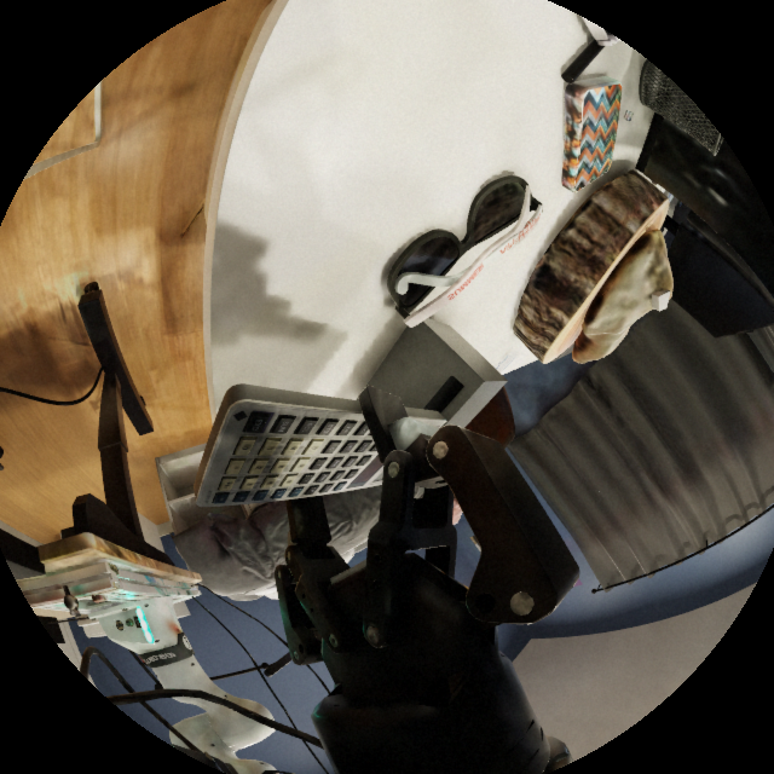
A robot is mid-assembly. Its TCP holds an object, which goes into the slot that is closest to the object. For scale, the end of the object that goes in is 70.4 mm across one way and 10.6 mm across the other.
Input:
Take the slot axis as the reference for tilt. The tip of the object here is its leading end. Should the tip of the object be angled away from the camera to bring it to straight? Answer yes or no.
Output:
no
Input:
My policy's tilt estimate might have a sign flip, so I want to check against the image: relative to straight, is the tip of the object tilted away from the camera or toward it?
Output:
The tip is tilted away from the camera.
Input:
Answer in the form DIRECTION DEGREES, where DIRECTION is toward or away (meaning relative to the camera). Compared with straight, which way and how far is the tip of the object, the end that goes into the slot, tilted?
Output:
away 3
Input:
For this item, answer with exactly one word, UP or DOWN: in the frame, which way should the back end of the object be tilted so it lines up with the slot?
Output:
DOWN
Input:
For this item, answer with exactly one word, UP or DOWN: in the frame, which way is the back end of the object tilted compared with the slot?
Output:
UP
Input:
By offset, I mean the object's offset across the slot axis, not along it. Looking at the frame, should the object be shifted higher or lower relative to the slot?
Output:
Higher
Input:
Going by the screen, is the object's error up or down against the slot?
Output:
The error is down on the screen.
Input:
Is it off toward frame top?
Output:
No
